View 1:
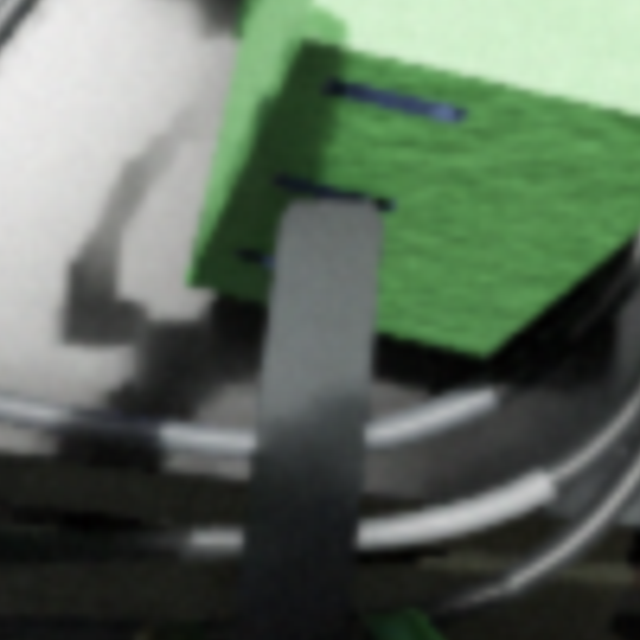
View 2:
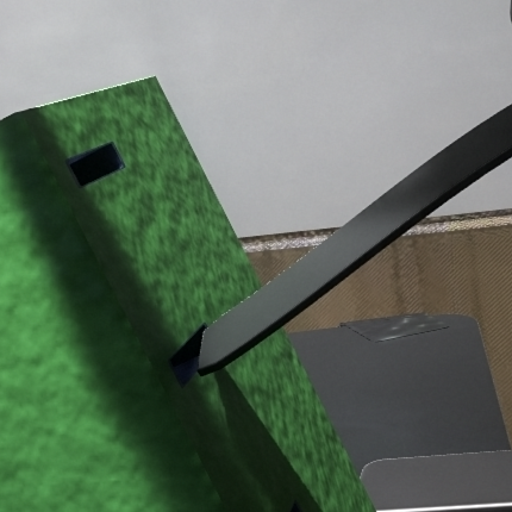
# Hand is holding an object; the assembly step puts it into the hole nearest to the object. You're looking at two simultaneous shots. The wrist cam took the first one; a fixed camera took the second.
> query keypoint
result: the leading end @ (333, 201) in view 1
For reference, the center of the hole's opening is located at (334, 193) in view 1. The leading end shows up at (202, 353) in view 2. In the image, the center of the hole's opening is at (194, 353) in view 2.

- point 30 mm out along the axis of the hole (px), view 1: (286, 421)
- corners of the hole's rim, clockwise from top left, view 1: (282, 175), (393, 201), (385, 211), (276, 186)
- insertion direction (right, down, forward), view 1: [0.24, -0.95, 0.21]
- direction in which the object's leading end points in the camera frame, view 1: [0.17, -0.92, 0.36]
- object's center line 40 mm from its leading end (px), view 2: (467, 174)
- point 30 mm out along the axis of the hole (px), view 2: (408, 256)
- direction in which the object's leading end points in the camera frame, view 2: [-0.81, 0.56, 0.14]
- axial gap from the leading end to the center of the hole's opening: 1 mm
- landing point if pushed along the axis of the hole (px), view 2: (196, 356)
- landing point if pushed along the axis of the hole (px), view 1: (334, 195)
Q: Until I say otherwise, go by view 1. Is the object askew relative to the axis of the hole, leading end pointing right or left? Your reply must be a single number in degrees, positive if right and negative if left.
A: -5
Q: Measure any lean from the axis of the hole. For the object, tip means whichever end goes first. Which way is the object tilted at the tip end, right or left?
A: Left
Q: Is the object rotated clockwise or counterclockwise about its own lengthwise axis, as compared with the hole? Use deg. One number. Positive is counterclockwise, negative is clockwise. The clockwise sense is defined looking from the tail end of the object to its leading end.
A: +14
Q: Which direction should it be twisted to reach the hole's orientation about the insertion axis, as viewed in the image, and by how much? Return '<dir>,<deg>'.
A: clockwise,14
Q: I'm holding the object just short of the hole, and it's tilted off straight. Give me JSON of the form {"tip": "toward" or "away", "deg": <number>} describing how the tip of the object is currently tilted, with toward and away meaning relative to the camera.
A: {"tip": "away", "deg": 8}
